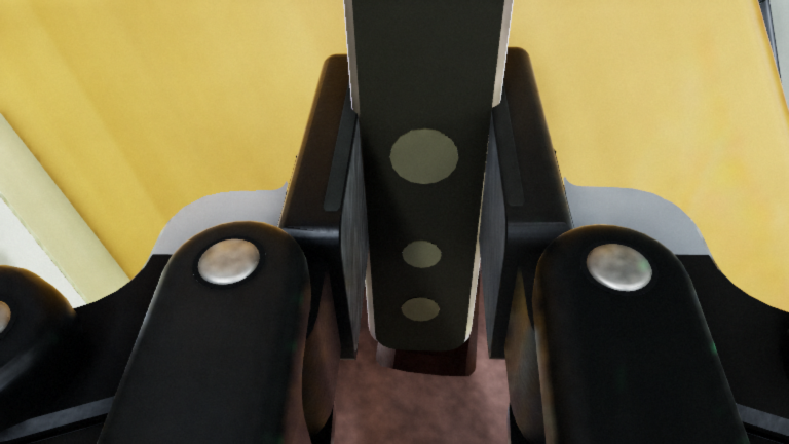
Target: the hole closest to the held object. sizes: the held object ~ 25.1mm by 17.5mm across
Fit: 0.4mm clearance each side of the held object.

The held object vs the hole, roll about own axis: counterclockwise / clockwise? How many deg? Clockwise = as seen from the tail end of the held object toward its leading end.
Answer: 5 degrees counterclockwise
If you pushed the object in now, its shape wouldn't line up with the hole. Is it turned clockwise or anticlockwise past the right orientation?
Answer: It's turned anticlockwise past it.
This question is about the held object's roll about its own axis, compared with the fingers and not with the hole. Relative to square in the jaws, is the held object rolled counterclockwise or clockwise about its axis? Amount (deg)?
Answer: 0 degrees
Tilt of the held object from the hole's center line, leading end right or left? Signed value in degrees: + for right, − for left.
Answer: 0
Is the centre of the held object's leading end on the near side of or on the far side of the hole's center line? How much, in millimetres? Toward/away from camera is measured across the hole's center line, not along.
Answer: 0.3 mm to the far side
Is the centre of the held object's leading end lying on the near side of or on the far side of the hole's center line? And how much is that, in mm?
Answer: 0.3 mm to the far side
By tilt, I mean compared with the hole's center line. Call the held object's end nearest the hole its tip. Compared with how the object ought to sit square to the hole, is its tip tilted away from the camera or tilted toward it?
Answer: Toward it
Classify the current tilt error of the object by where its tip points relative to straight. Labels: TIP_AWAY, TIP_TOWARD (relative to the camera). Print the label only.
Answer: TIP_TOWARD
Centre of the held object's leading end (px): [420, 298]
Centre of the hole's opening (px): [430, 313]
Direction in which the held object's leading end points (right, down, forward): [0.02, 0.72, 0.69]
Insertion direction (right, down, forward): [0.01, 0.68, 0.73]
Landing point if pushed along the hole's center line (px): [419, 311]
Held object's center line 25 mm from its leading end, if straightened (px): [423, 205]
